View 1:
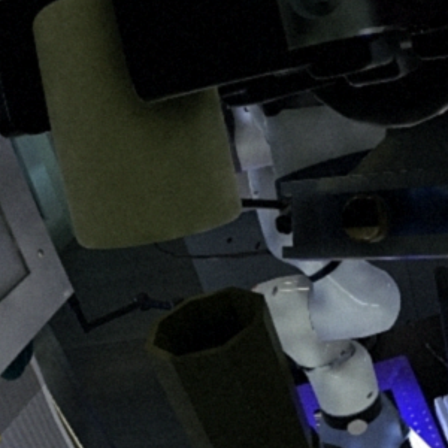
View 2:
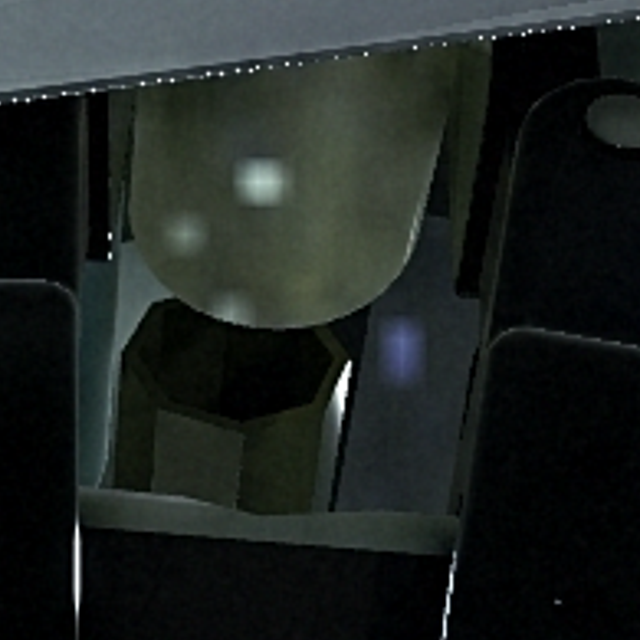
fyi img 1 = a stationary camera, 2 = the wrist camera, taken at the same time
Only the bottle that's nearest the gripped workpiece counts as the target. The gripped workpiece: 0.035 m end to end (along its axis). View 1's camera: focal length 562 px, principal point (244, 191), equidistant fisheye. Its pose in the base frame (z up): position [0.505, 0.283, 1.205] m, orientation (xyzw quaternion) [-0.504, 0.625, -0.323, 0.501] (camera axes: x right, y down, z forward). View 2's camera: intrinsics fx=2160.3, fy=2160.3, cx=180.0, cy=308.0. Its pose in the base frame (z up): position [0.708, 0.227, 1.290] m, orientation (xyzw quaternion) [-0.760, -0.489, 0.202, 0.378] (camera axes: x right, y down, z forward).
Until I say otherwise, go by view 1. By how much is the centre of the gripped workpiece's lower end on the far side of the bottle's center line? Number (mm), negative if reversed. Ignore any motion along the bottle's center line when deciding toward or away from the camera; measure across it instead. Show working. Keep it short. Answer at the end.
View 1: bottom at (161, 230), bottle at (204, 320)
View 2: bottom at (273, 219), bottle at (236, 355)
Let g be the gap along the axis, d the offset away from view 1's camera, and s the offset to the right in view 1
s ≈ -1.1 mm
In view 1 it looks 14.9 mm out along the axis: 0.88 g + 0.47 d = 14.9
In view 2 it looks 12.0 mm out along the axis: 0.76 g - 0.44 d - 0.47 s = 12.0
Solving: g = 16.1 mm, d = 1.6 mm
So: +1.6

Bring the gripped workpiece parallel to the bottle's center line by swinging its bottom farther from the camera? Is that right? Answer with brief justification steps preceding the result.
If it were straight, the gripped workpiece would be seen about 72° from end-on
It's seen about 82° from end-on
Its back end leans 82 - 72 = 10° farther from the camera, so its bottom points closer to the camera
So: Yes

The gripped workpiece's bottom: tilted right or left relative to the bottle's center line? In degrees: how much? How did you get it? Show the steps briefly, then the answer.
Bottom at (161, 230)
20 mm back along its center line: (136, 98)
If it were straight, that would be at (113, 104)
The difference has a component of 23.6 px right
At about 6.89 px/mm, that's 23.6 / 6.89 = 3.4 mm
Its back end leans asin(3.4 / 20) = 10° that way, so its bottom points left
So: 10 degrees left

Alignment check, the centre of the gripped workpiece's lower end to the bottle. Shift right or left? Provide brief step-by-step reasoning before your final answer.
Bottom at (161, 230), bottle at (204, 320)
Gap along the axis ≈ 16.0 mm
Pushed straight on, it lands at (196, 319)
Its miss has a component of 7.2 px left
Scale that way ≈ 6.29 px/mm
Offset = 7.2 / 6.29 = 1.1 mm
So: Right
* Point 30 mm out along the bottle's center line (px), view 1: (136, 142)
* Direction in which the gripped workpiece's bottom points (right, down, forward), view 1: [0.17, 0.98, 0.10]
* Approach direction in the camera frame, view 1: [0.30, 0.91, 0.29]
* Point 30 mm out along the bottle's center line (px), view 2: (264, 77)
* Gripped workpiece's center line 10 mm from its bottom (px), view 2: (282, 142)
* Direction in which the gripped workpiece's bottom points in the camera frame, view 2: [-0.04, 0.60, 0.80]
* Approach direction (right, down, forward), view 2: [-0.06, 0.77, 0.63]
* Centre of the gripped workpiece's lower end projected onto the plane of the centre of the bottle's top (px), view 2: (257, 360)
